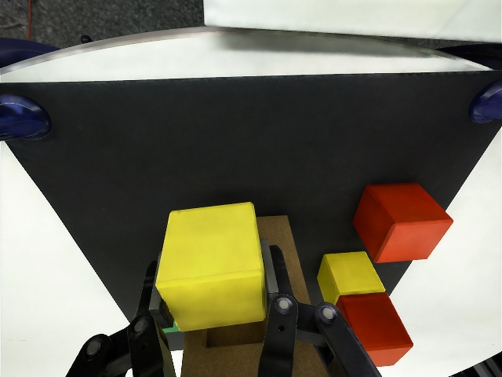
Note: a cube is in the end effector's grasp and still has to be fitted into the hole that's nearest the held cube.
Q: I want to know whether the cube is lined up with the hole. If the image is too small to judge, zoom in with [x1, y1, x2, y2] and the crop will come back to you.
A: [70, 157, 290, 377]
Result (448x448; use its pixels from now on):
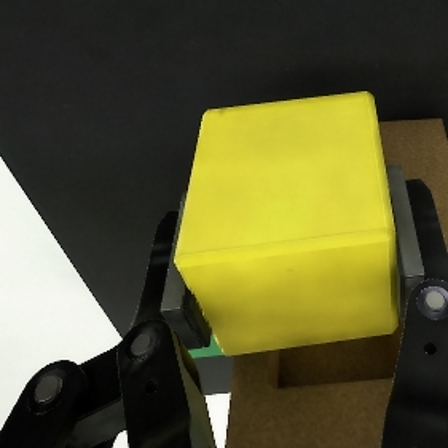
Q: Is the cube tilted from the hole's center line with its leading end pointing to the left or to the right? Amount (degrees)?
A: 3.9 degrees right
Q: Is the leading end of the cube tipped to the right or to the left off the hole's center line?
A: Right
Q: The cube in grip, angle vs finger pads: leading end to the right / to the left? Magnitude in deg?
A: 0.5 degrees right
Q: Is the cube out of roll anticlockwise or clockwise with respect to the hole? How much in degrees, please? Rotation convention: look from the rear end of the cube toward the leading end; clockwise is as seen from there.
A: 1.1 degrees anticlockwise
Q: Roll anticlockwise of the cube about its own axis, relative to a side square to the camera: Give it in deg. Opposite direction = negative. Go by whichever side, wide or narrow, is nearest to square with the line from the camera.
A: -11.6
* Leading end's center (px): [309, 265]
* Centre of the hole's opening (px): [349, 297]
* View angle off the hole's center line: 26.9 degrees
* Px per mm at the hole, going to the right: 2.9
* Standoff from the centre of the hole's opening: 23.2 mm
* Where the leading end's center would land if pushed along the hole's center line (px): [313, 301]
